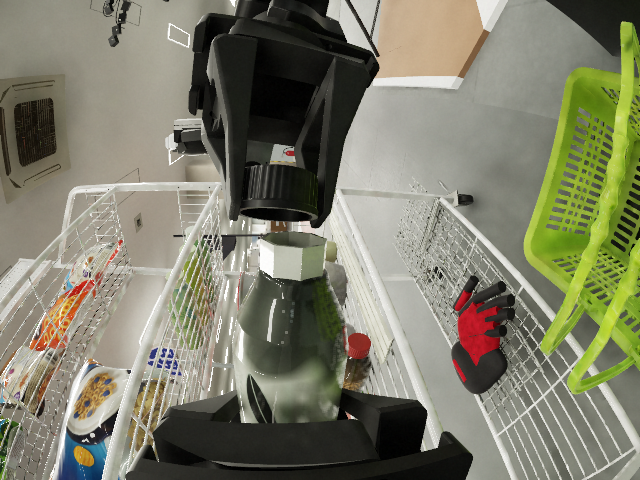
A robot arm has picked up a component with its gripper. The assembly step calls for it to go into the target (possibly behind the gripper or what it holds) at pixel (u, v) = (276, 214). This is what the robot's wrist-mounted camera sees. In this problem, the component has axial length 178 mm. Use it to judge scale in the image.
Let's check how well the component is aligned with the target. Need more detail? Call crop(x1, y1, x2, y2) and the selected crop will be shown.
crop(170, 140, 470, 440)
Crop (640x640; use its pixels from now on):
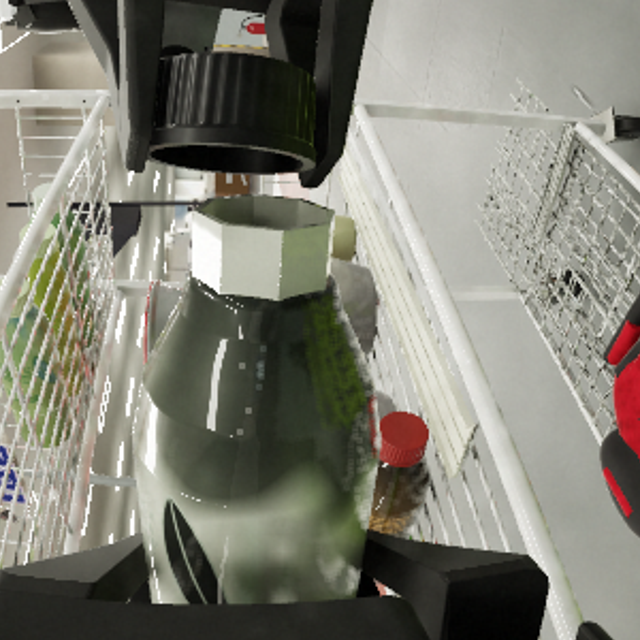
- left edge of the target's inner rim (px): (149, 156)

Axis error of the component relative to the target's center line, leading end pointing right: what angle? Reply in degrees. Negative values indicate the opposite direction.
-0.5
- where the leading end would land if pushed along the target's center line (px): (268, 164)
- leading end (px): (265, 209)

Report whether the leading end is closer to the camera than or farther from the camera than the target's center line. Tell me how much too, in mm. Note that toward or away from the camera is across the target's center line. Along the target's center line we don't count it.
Hard to tell from this view: probably between 0.0 mm and 10.0 mm farther. A closer look or another angle would help.
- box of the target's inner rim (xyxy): [150, 144, 304, 172]
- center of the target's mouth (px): (226, 159)

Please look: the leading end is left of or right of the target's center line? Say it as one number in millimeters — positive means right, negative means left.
+7.6

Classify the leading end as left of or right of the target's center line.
right
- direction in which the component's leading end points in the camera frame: [0.07, -0.97, -0.25]
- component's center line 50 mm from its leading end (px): (257, 435)

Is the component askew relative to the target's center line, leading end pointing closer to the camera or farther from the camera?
closer
